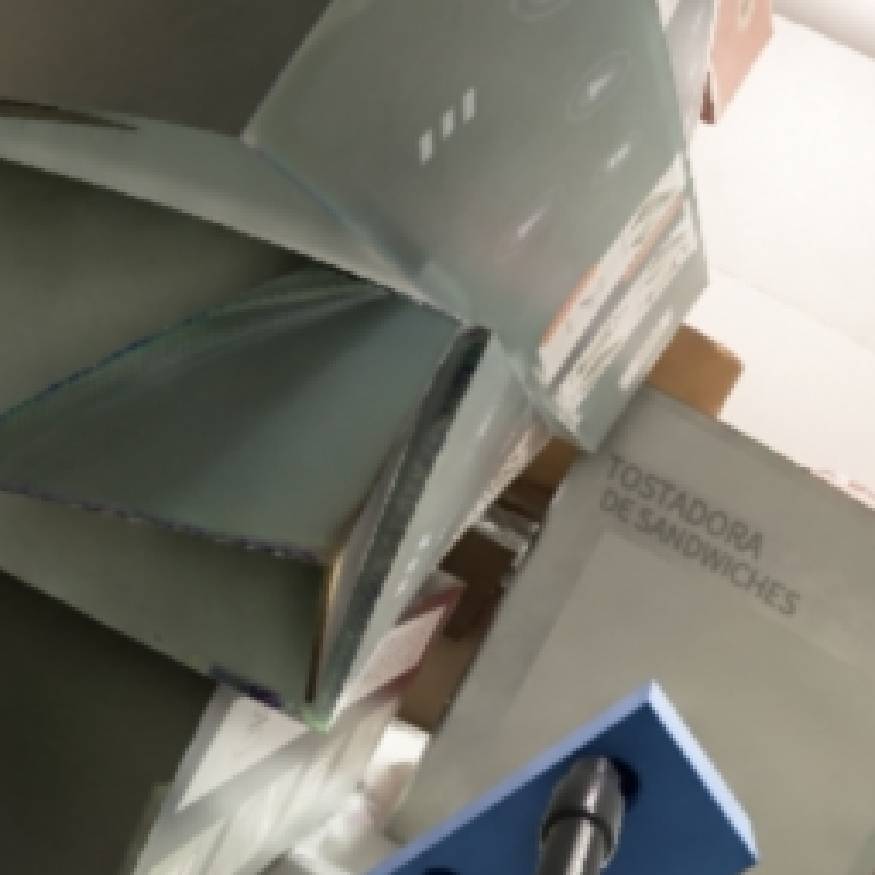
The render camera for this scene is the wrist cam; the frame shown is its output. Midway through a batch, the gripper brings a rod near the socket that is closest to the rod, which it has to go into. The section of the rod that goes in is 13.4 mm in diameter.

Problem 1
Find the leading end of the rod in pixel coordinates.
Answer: (594, 777)
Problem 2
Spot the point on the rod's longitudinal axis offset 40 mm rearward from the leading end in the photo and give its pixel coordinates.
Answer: (575, 844)
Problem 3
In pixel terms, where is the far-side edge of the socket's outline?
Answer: (598, 816)
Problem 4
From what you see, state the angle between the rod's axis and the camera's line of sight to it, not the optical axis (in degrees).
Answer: 23°
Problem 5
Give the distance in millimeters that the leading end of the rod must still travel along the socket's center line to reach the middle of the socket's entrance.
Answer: Can't tell exactly at this size: about 0 to 16 mm. A closer look would settle it.
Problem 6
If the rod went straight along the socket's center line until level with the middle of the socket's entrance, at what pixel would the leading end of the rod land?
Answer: (595, 776)
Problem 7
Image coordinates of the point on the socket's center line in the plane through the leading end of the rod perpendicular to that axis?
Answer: (607, 789)
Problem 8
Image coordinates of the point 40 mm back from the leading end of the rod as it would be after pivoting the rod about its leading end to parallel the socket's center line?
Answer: (577, 823)
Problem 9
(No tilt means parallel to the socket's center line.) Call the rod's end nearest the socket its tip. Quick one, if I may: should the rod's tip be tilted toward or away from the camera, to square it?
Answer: Away
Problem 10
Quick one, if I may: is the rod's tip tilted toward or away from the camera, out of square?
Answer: Toward
